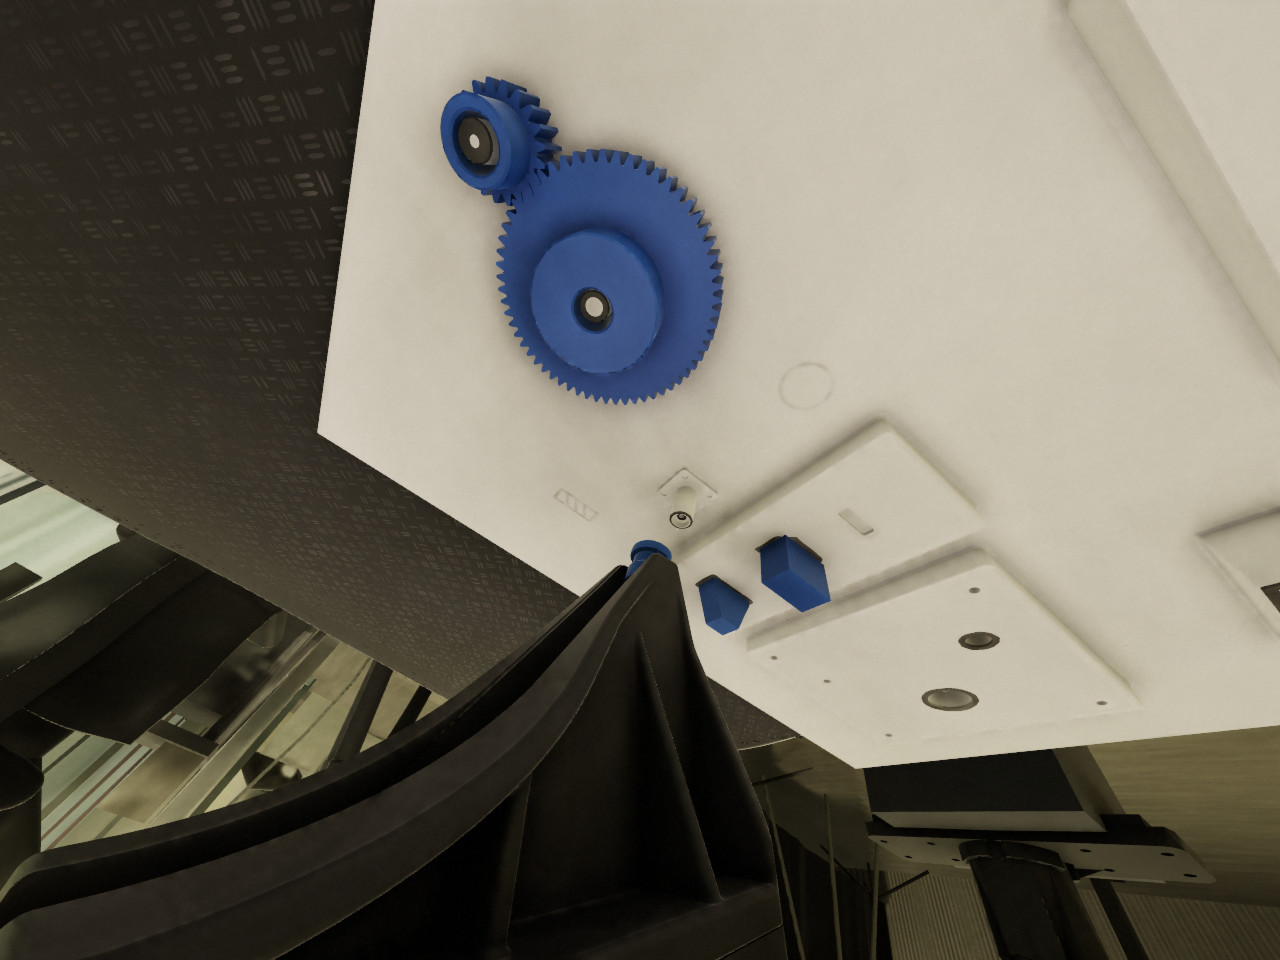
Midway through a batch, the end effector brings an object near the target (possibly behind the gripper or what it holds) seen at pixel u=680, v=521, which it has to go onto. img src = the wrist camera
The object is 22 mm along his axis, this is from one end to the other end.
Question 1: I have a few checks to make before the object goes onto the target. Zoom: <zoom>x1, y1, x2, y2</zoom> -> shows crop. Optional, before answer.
<zoom>610, 490, 710, 590</zoom>
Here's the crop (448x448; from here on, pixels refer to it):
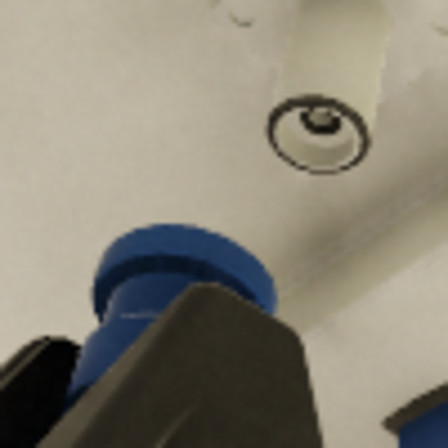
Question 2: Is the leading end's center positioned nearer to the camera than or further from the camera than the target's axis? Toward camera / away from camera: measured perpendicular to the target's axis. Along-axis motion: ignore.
Further
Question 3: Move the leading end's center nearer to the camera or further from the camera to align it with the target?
Nearer
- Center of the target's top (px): [317, 139]
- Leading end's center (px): [187, 283]
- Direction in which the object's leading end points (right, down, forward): [0.22, -0.61, 0.76]
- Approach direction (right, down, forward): [0.22, -0.61, 0.76]
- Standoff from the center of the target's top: 9.5 mm
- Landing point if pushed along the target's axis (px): [210, 199]
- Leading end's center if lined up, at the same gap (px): [299, 224]
